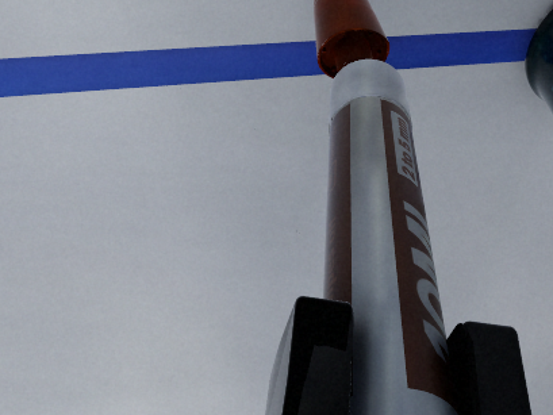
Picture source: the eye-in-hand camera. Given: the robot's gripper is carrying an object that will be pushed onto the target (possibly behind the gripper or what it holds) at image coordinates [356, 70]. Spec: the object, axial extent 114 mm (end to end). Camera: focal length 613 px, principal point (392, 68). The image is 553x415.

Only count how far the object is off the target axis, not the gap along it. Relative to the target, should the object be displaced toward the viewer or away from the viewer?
Away from the viewer
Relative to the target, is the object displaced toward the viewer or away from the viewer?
Toward the viewer
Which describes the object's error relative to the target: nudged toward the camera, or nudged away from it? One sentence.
It's nudged toward the camera.
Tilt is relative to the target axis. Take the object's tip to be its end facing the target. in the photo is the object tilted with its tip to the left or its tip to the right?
right
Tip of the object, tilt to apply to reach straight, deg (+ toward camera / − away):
17°
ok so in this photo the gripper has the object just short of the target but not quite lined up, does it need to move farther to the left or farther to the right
farther to the left
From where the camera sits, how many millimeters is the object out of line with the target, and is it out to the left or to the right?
1.4 mm, to the right
